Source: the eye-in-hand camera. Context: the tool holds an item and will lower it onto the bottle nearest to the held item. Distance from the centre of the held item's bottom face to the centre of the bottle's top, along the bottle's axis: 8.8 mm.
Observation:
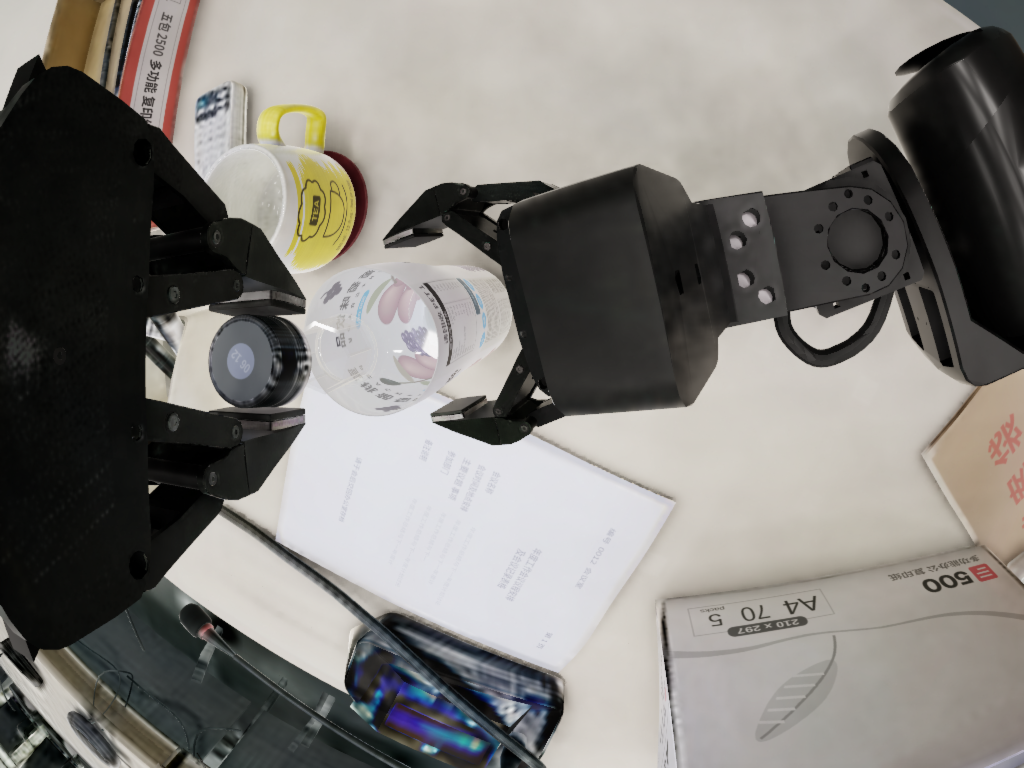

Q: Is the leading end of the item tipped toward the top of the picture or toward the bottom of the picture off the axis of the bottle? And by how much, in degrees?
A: down, 10°
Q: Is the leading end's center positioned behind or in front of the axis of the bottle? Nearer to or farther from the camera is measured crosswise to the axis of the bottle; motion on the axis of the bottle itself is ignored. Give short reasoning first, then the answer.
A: Leading end at [274, 361], bottle at [319, 358]
Gap along the axis ≈ 8.8 mm
Pushed straight on, it lands at [288, 357]
Its miss has a component of 29.1 px away from the viewer
Scale that way ≈ 2.17 px/mm
Offset = 29.1 / 2.17 = 13.4 mm
Answer: behind
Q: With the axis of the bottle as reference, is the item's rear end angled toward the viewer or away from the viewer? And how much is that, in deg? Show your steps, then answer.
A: Leading end at [274, 361]
20 mm back along its center line: [241, 360]
If it were straight, that would be at [237, 373]
The difference has a component of 6.0 px toward the viewer
At about 2.16 px/mm, that's 6.0 / 2.16 = 2.8 mm
Its rear end leans asin(2.8 / 20) = 8° that way, so its leading end points away from the viewer
Answer: toward, 8°
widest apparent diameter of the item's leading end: 90 px
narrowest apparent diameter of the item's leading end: 72 px
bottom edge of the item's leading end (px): [284, 405]
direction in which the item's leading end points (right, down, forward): [0.11, -0.03, 0.99]
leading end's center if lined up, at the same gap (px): [305, 363]
